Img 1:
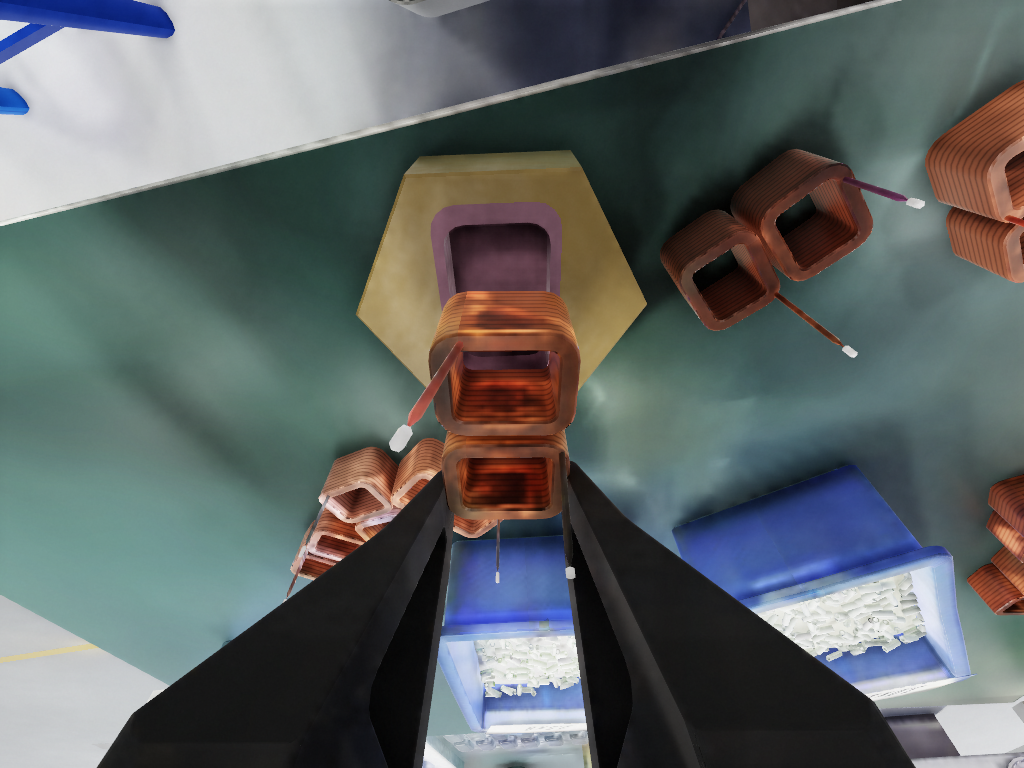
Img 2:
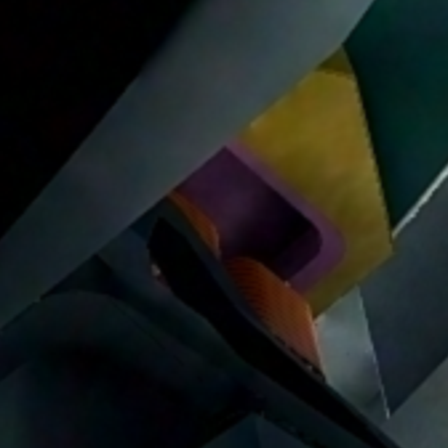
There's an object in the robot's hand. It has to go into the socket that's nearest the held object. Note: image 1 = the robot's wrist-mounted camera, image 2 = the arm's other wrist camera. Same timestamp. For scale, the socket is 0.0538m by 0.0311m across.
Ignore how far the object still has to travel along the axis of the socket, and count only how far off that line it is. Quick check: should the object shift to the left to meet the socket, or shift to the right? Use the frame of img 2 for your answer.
It should shift to the right.
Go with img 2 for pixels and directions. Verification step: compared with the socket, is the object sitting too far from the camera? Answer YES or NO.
NO
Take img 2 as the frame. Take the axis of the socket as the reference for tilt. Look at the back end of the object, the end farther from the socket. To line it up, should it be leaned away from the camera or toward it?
Toward it
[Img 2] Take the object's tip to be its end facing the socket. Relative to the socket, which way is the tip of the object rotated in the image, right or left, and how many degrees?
Left, 4 degrees
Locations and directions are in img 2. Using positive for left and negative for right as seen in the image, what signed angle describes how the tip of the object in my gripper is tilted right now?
4°
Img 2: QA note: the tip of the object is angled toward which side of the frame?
Left
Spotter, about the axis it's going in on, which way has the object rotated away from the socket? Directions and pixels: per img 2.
Clockwise
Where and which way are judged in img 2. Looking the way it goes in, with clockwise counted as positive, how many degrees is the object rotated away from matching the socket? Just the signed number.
+2
